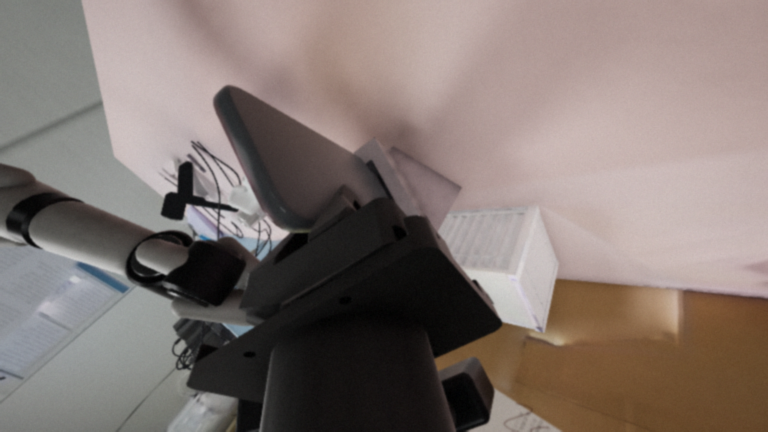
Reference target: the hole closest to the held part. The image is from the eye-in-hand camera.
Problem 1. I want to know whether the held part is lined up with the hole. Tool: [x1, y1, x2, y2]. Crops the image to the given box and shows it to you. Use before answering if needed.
[140, 0, 440, 300]
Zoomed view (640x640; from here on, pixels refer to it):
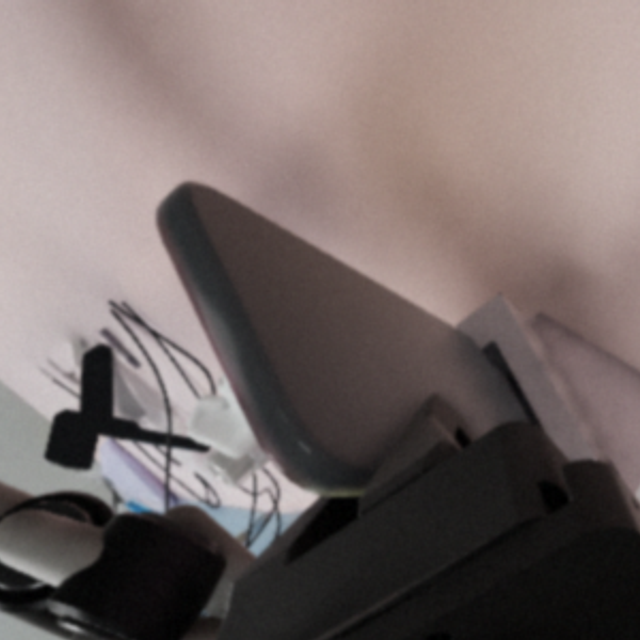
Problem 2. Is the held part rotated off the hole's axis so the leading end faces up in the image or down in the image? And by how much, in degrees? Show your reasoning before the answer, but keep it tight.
Leading end at (507, 411)
50 mm back along its center line: (463, 397)
If it were straight, that would be at (453, 377)
The difference has a component of 20.8 px down in the image
At about 2.47 px/mm, that's 20.8 / 2.47 = 8.4 mm
Its tail end leans asin(8.4 / 50) = 10° that way, so its leading end points up in the image
Final answer: up, 10°
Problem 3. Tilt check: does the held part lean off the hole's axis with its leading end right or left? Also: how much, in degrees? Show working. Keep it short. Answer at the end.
Leading end at (507, 411)
50 mm back along its center line: (463, 397)
If it were straight, that would be at (453, 377)
The difference has a component of 9.0 px right
At about 2.3 px/mm, that's 9.0 / 2.3 = 3.9 mm
Its tail end leans asin(3.9 / 50) = 4° that way, so its leading end points left
Final answer: left, 4°
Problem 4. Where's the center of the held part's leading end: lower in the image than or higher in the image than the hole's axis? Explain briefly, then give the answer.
Leading end at (507, 411), hole at (518, 408)
Gap along the axis ≈ 6.2 mm
Pushed straight in, it lands at (512, 414)
Its miss has a component of 5.1 px down in the image
Scale that way ≈ 2.02 px/mm
Offset = 5.1 / 2.02 = 2.5 mm
Final answer: lower
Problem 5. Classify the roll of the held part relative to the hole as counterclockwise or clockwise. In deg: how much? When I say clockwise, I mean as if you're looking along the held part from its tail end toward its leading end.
clockwise, 1°
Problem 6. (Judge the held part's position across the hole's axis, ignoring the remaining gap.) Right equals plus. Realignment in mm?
3.2 mm
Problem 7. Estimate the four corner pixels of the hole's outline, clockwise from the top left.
(475, 353), (494, 339), (567, 471), (545, 485)
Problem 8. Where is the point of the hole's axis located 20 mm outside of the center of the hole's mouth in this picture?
(500, 396)
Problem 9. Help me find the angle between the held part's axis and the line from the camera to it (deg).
21°
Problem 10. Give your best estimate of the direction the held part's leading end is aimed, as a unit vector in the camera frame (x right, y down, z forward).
[0.32, 0.03, 0.95]
